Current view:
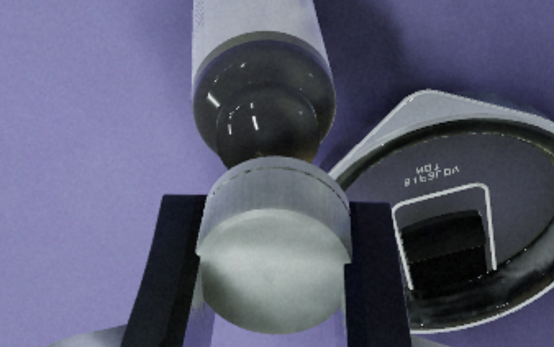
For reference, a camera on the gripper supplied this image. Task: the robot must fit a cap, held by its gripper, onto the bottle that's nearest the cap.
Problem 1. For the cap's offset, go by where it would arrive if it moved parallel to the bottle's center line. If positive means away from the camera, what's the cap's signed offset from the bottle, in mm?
+4.5 mm
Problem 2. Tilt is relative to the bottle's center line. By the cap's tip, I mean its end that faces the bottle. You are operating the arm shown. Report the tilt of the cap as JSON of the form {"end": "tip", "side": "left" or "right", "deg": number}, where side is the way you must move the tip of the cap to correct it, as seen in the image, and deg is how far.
{"end": "tip", "side": "left", "deg": 6}
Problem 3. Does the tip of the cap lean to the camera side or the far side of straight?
It leans to the far side, by 10°.
